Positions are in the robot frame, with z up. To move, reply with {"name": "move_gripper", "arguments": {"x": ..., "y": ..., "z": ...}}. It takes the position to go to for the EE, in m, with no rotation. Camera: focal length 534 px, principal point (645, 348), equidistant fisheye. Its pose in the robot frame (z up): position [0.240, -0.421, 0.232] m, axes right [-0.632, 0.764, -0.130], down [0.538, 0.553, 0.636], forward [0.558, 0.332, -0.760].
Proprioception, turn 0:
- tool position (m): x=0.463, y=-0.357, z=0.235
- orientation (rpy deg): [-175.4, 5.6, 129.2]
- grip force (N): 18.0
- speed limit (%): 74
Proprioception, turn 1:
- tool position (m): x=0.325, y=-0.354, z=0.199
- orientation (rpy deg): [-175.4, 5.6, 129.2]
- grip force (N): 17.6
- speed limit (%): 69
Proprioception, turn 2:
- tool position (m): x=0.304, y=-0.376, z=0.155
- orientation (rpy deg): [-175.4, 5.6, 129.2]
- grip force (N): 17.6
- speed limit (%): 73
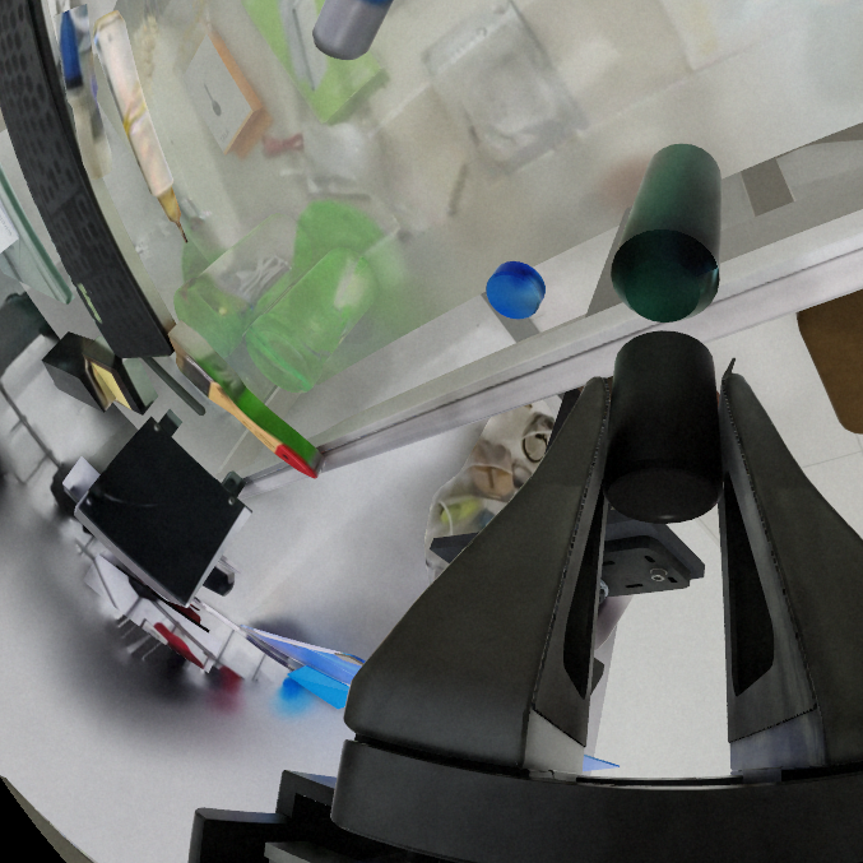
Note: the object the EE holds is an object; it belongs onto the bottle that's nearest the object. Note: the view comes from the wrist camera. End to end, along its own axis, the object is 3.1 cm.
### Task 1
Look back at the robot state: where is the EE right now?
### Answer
x=0.304, y=-0.376, z=0.155
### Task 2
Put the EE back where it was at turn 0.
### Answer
{"name": "move_gripper", "arguments": {"x": 0.463, "y": -0.357, "z": 0.235}}
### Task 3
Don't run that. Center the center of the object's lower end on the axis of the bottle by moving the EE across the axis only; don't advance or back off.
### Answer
{"name": "move_gripper", "arguments": {"x": 0.306, "y": -0.379, "z": 0.155}}
